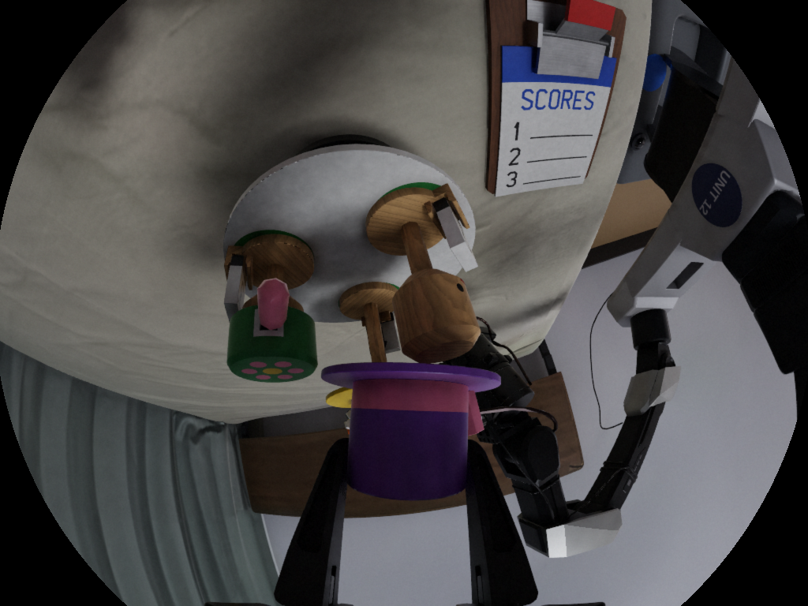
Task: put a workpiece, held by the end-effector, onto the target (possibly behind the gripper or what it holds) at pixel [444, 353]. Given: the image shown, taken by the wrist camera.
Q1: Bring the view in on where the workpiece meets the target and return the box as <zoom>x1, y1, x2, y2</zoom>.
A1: <zoom>300, 250, 570, 520</zoom>
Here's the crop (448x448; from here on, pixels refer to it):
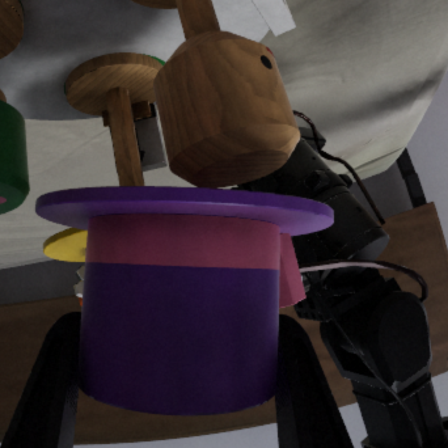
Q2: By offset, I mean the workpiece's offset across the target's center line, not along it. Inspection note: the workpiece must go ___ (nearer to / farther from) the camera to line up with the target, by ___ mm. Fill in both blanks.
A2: Farther from, 5.9 mm
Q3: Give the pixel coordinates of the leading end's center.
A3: (184, 216)
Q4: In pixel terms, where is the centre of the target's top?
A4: (240, 170)
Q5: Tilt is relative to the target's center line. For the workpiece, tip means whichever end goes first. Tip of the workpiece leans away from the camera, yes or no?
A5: No
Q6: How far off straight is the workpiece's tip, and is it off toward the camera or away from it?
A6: 4°, toward the camera
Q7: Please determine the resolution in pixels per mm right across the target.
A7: 3.6
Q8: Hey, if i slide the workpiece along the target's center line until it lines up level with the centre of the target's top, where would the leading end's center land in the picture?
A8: (176, 179)
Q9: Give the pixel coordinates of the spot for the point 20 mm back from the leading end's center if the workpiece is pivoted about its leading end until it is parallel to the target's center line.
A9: (200, 290)
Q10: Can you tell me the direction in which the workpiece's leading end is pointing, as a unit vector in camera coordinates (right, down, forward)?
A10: [0.04, -0.91, 0.40]
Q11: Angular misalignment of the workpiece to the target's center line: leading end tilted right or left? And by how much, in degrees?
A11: 14 degrees right
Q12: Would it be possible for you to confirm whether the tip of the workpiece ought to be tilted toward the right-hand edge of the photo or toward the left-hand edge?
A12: It ought to be tilted toward the left-hand edge.
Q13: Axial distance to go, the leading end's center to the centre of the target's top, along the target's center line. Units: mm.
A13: 10.3 mm
